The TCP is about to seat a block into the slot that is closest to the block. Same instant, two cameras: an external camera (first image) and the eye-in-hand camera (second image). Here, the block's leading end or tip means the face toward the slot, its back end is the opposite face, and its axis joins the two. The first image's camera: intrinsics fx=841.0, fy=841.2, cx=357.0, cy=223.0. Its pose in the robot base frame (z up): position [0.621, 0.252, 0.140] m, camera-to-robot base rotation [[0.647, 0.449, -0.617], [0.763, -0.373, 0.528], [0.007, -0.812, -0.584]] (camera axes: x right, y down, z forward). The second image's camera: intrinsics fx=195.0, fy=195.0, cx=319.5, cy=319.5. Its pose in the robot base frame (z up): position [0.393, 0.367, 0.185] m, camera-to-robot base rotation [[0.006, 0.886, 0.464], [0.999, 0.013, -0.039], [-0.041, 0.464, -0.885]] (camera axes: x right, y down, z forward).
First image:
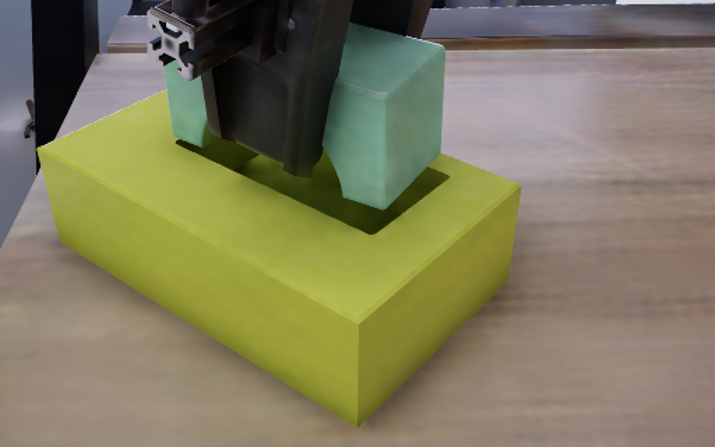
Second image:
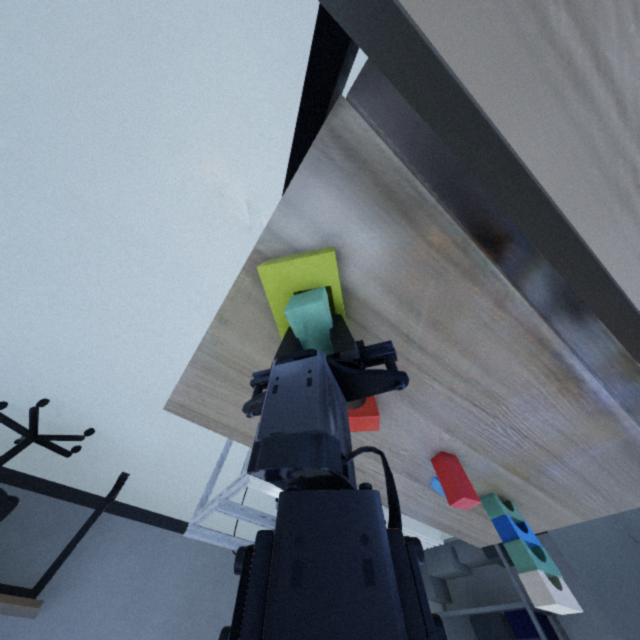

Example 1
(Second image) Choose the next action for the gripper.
Turn the block 8 degrees clockwise, as seen from its back end. Move the block 0.002 m to the far side. Then slide it straight in.

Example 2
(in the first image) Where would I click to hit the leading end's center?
[305, 145]

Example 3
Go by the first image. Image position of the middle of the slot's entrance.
[308, 158]

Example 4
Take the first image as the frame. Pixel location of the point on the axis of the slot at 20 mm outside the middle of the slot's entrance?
[306, 86]

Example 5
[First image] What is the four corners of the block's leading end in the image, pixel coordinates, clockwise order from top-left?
[171, 138], [241, 91], [442, 154], [384, 214]

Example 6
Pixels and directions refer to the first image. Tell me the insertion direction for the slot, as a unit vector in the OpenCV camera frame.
[-0.01, 0.81, 0.58]

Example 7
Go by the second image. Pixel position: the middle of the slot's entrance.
[319, 322]

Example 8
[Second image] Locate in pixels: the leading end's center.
[319, 322]

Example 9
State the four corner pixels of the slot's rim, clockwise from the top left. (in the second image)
[292, 292], [330, 285], [342, 349], [310, 353]

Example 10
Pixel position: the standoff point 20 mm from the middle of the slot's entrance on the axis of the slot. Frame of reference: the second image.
[318, 334]

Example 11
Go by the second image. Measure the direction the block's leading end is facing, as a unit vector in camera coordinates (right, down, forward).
[0.06, -0.48, 0.87]

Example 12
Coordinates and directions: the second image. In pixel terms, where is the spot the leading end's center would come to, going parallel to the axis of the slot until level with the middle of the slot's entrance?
[320, 320]

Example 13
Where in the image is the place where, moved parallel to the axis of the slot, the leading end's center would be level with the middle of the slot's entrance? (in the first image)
[305, 154]
